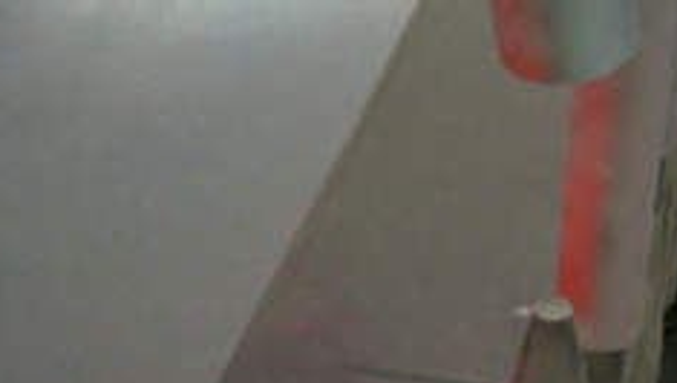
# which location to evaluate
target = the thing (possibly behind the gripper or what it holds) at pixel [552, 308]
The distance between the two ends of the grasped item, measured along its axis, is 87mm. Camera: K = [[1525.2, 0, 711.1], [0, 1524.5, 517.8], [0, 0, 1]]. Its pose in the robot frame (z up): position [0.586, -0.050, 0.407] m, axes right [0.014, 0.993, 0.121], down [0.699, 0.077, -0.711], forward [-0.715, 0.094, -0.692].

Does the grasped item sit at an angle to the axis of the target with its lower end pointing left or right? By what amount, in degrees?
Right, 11 degrees
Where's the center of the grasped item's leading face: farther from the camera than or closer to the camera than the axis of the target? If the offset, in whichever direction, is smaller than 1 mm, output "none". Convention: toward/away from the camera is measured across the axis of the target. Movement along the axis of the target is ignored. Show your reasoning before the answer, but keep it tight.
Lower end at [568, 43], target at [552, 308]
Gap along the axis ≈ 28.0 mm
Pushed straight on, it lands at [552, 307]
Its miss has a component of 0.3 px farther from the camera
Scale that way ≈ 6.15 px/mm
Offset = 0.3 / 6.15 = 0.0 mm
=> none
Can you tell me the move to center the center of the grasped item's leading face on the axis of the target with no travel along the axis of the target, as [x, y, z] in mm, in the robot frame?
[0.0, 0.0, 0.0]
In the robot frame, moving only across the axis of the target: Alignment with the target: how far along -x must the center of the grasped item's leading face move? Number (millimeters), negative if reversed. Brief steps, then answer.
Move right ≈ 0.0 mm, along [-0.02, 1.00, 0.00]
Move farther from the camera ≈ 0.0 mm, along [-1.00, -0.02, 0.00]
x: 0.0 × -0.02 + 0.0 × -1.0 = 0.0 mm
=> 0.0
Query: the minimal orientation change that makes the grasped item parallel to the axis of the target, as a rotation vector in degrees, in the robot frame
[-11, -6, 0]
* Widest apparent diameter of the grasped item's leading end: 142 px
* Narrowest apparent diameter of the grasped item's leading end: 79 px
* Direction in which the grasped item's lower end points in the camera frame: [0.07, 0.63, 0.77]
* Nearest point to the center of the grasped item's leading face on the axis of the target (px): [568, 43]
